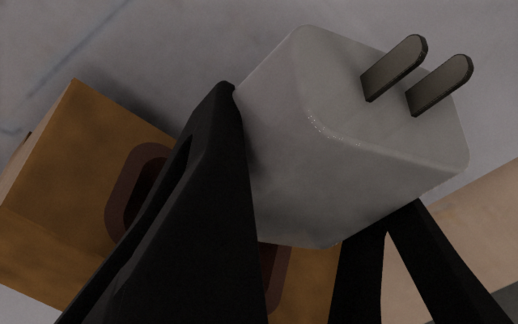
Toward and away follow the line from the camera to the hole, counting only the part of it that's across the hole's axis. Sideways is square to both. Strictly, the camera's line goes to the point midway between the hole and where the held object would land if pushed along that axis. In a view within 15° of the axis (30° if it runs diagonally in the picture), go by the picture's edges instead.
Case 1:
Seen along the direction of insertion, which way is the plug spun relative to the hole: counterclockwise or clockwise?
It's spun counterclockwise.

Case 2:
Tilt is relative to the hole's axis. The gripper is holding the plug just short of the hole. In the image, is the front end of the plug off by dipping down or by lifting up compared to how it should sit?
down

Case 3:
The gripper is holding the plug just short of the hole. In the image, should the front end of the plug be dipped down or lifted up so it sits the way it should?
up

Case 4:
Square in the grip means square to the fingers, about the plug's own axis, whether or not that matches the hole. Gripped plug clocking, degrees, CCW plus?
+13°

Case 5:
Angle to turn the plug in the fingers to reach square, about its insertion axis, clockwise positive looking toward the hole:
+13°
